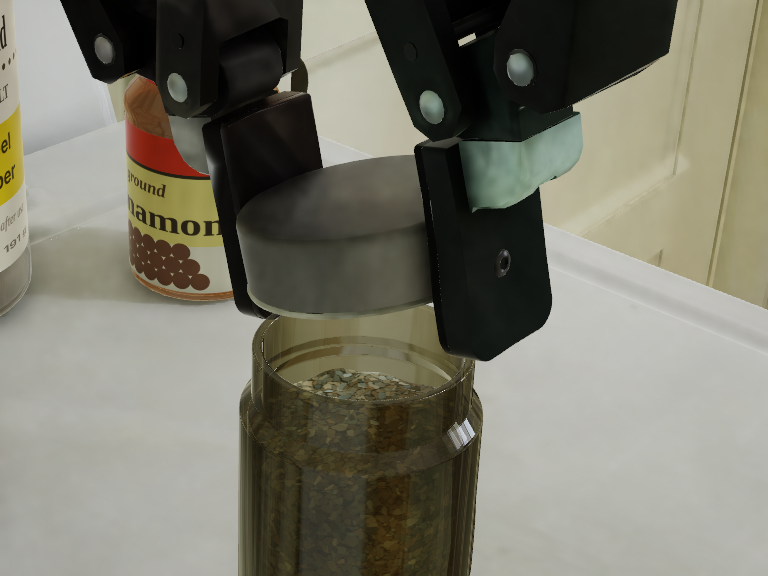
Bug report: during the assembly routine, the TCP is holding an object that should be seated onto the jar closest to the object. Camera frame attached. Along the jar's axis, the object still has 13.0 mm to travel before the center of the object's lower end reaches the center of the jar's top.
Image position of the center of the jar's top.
(363, 345)
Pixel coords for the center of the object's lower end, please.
(376, 268)
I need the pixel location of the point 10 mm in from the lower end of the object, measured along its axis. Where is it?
(367, 214)
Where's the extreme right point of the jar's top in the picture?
(476, 350)
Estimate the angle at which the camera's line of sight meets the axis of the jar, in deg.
60°
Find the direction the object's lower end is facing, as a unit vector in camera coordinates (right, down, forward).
[0.16, 0.92, 0.35]
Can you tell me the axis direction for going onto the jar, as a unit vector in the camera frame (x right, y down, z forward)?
[-0.05, 0.88, 0.48]
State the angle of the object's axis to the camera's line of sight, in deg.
70°
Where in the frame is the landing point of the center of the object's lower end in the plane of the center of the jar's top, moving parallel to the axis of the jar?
(373, 333)
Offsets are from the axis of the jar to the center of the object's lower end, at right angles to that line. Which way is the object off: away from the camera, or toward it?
away
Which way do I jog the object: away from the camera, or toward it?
toward
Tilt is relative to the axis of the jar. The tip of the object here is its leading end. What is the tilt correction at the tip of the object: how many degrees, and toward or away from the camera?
7° away from the camera
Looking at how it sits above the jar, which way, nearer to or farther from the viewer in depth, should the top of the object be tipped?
Toward the viewer
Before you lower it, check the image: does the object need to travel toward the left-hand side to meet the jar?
Yes
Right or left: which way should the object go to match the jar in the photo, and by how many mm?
Left, 1.6 mm
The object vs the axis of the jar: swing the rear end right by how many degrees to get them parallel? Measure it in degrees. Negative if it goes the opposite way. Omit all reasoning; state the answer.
12
